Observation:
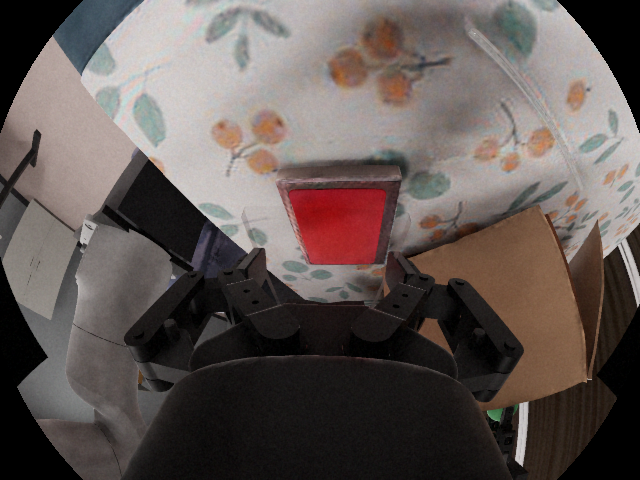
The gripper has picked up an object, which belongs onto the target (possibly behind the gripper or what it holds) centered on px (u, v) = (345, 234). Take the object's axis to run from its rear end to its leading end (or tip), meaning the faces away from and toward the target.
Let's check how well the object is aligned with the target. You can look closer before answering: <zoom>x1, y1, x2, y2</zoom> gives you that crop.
<zoom>160, 100, 460, 400</zoom>
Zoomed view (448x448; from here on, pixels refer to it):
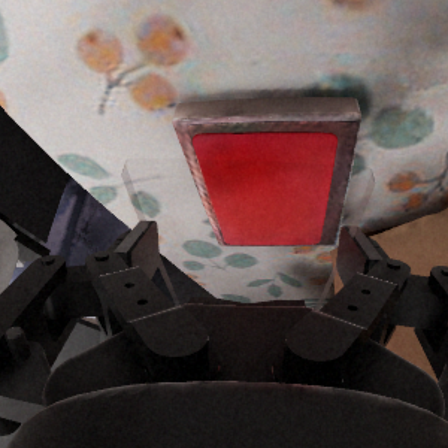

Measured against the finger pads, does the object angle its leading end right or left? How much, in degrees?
Can't tell exactly from this view: somewhere between 22° left and 7° right. A closer look or another angle would help.

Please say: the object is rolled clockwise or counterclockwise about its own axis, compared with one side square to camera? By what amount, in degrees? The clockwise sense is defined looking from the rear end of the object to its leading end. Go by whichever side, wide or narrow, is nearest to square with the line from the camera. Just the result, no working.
Clockwise, 1°

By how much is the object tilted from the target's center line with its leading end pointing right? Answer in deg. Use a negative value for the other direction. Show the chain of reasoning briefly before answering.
Leading end at (250, 259)
10 mm back along its center line: (249, 278)
If it were straight, that would be at (249, 279)
The difference has a component of 0.4 px right
At about 2.24 px/mm, that's 0.4 / 2.24 = 0.2 mm
Its rear end leans asin(0.2 / 10) = 1° that way, so its leading end points left
=> -1

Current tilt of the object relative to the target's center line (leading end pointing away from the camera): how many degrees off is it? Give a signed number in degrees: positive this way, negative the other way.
5

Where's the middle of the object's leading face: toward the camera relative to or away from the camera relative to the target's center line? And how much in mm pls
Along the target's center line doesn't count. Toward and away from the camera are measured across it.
Toward, 15.0 mm

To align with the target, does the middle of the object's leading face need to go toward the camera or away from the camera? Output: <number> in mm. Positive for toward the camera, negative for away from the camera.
-15.0

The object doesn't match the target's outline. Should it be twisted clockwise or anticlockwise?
anticlockwise

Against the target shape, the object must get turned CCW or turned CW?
CCW

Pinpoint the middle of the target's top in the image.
(277, 201)

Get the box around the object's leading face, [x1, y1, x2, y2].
[123, 158, 384, 308]

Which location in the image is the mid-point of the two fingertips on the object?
(248, 240)

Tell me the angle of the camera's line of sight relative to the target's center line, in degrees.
57°

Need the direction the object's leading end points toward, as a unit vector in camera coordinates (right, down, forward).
[0.04, -0.80, 0.60]

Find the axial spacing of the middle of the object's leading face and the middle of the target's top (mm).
41.4 mm

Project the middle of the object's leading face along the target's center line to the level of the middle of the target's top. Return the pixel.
(253, 185)

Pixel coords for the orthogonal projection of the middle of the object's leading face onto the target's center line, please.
(277, 271)
